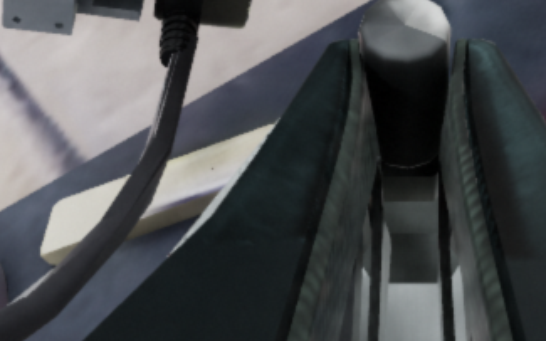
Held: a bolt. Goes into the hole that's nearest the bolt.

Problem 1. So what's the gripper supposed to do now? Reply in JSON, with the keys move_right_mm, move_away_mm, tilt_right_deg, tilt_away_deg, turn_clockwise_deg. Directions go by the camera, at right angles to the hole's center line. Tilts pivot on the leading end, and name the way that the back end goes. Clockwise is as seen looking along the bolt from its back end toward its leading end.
{"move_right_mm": 0.1, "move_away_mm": 1.5, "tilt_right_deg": -1, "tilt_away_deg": 1, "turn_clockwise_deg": 0}

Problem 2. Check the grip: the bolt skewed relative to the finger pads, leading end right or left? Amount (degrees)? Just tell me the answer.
2° left

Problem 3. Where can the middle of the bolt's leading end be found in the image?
[406, 166]

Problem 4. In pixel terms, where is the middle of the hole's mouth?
[408, 226]

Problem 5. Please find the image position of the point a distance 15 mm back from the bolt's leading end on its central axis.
[406, 82]

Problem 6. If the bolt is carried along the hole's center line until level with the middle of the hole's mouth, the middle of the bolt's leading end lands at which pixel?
[408, 237]
